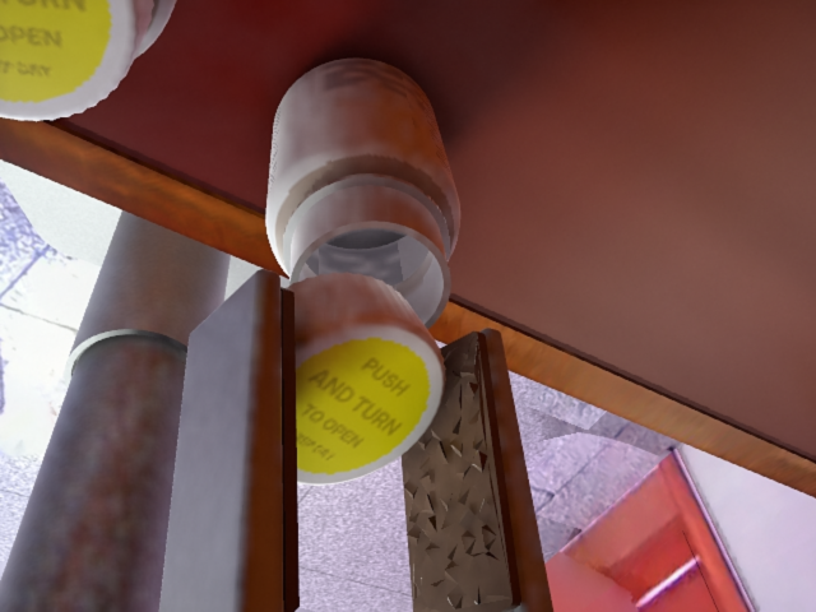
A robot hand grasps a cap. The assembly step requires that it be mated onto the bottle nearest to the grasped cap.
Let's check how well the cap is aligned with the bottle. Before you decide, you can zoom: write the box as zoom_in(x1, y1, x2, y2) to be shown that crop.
zoom_in(110, 30, 580, 500)
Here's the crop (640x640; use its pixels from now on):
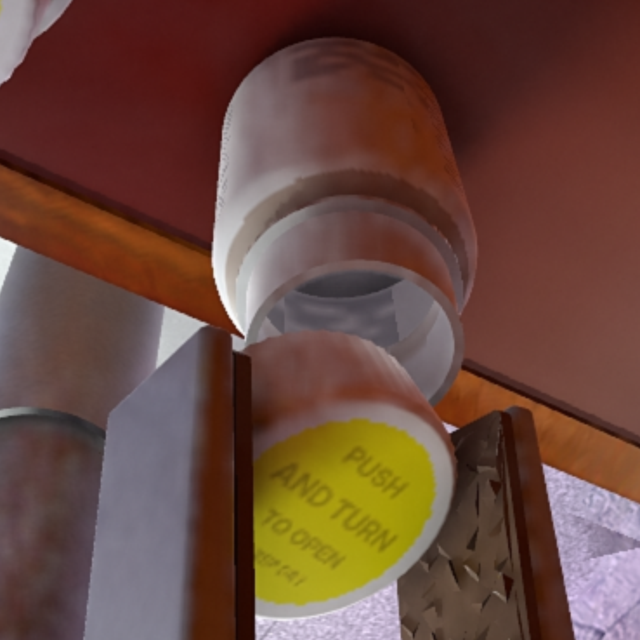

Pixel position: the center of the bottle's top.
(355, 353)

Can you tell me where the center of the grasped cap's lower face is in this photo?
(293, 447)

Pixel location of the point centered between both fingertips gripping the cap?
(327, 416)

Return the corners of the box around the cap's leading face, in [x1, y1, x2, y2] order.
[156, 329, 417, 552]

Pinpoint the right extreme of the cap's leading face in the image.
(418, 415)

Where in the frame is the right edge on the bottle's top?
(465, 347)

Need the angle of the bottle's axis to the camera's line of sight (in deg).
37°

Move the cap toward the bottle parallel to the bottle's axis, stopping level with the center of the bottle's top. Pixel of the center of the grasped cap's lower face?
(292, 401)

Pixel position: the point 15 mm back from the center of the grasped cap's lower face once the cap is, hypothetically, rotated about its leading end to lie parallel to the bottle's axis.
(294, 527)

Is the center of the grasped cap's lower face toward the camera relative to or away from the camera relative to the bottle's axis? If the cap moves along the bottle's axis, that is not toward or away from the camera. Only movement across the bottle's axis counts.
away

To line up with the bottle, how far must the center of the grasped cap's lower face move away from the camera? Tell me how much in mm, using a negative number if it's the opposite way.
-8

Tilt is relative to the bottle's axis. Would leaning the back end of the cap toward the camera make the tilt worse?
Yes

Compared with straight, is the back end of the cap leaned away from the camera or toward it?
Toward the camera

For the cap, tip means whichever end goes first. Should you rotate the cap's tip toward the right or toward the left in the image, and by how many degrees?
Toward the right, 17°
